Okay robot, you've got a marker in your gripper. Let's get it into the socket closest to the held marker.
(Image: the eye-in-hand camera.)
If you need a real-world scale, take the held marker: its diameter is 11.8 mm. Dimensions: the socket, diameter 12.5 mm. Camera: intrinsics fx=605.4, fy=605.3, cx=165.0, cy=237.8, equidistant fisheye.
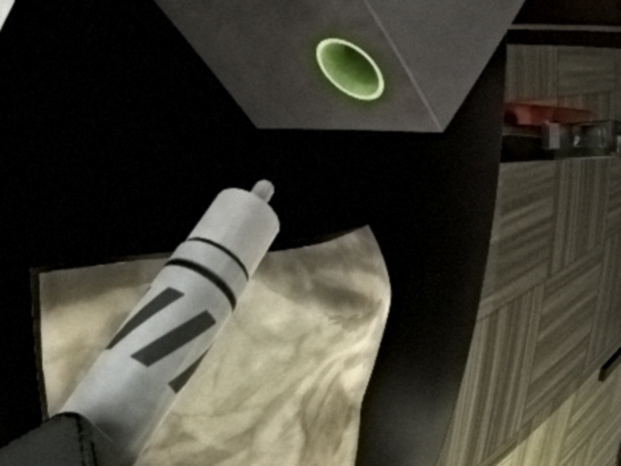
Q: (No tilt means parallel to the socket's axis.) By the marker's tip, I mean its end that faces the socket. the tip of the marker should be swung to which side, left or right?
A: right

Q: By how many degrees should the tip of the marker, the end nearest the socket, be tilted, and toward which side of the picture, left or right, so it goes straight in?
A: 5.1° to the right

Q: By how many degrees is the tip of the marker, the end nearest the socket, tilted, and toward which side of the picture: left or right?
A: 5.1° to the left

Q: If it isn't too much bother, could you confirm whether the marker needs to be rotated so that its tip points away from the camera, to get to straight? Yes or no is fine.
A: No

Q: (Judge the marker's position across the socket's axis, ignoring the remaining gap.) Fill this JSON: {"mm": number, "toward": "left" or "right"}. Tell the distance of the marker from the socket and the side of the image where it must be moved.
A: {"mm": 1.6, "toward": "left"}

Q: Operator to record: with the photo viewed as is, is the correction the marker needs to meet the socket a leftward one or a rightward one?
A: Leftward
